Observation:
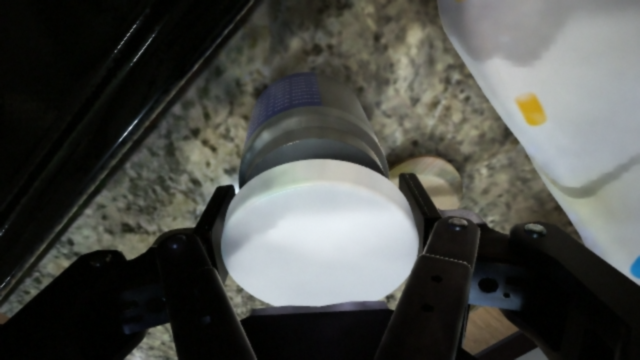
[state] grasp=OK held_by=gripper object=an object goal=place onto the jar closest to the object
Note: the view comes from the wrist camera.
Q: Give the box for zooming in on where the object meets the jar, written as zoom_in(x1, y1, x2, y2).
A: zoom_in(180, 40, 500, 360)
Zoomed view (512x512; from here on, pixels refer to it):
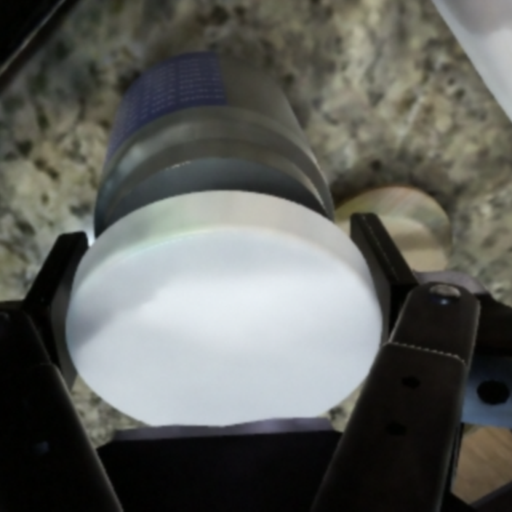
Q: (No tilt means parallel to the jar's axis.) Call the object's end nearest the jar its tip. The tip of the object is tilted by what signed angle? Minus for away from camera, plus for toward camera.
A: +7.8°
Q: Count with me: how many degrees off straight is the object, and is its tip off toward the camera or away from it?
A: 7.8 degrees, toward the camera.
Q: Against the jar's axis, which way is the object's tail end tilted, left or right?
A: left
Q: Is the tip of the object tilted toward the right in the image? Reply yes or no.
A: yes
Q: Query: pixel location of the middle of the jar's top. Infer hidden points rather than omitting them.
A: (219, 267)
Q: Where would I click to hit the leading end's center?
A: (223, 311)
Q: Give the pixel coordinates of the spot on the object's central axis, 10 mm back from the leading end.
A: (224, 346)
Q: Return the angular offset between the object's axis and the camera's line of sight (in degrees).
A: 47.2 degrees
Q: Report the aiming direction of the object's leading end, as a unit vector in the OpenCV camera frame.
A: [-0.01, -0.63, 0.78]
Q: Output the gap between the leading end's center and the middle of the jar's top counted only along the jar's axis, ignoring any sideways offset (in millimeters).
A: 15.9 mm
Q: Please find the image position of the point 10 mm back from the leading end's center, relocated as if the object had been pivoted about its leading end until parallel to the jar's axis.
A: (226, 342)
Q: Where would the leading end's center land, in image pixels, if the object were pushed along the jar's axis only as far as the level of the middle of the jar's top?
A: (219, 269)
